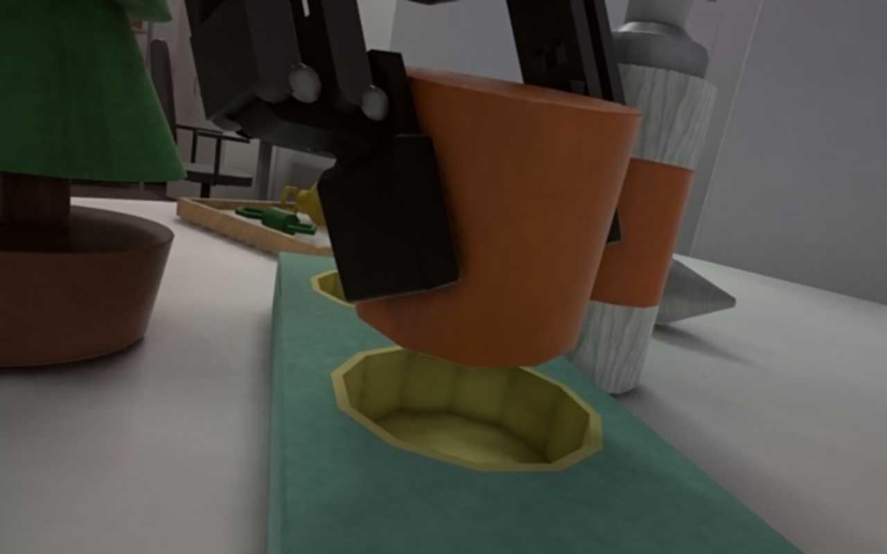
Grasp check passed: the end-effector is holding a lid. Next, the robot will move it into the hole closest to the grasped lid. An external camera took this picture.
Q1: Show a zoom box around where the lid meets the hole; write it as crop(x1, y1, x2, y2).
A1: crop(210, 0, 730, 520)
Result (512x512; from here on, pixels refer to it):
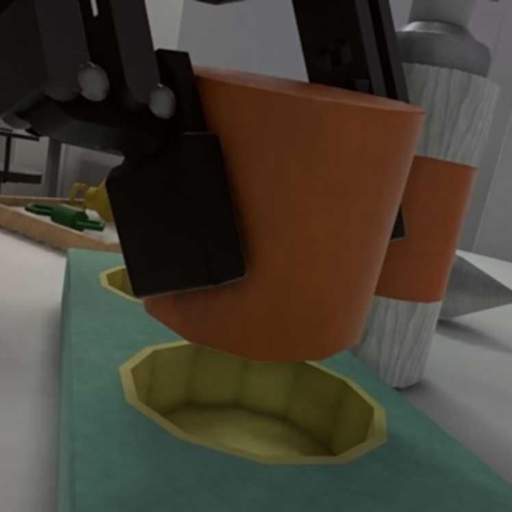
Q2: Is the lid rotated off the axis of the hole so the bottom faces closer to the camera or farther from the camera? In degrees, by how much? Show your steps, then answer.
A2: If it were straight, the lid would be seen about 75° from end-on
It's seen about 65° from end-on
Its back end leans 75 - 65 = 10° closer to the camera, so its bottom points farther from the camera
=> 10 deg farther
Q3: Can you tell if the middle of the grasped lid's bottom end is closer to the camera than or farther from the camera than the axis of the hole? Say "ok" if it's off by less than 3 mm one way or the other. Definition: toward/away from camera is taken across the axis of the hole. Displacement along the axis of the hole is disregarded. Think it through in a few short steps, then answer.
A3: Bottom at (251, 301), hole at (253, 388)
Gap along the axis ≈ 15.7 mm
Pushed straight in, it lands at (236, 377)
Its miss has a component of 8.0 px farther from the camera
Scale that way ≈ 2.05 px/mm
Offset = 8.0 / 2.05 = 3.9 mm
=> farther
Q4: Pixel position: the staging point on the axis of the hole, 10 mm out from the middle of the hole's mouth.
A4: (263, 339)
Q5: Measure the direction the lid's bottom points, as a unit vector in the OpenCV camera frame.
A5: [-0.16, 0.91, 0.38]
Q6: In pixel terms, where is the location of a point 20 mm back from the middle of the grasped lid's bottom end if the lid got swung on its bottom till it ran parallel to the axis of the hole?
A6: (271, 198)
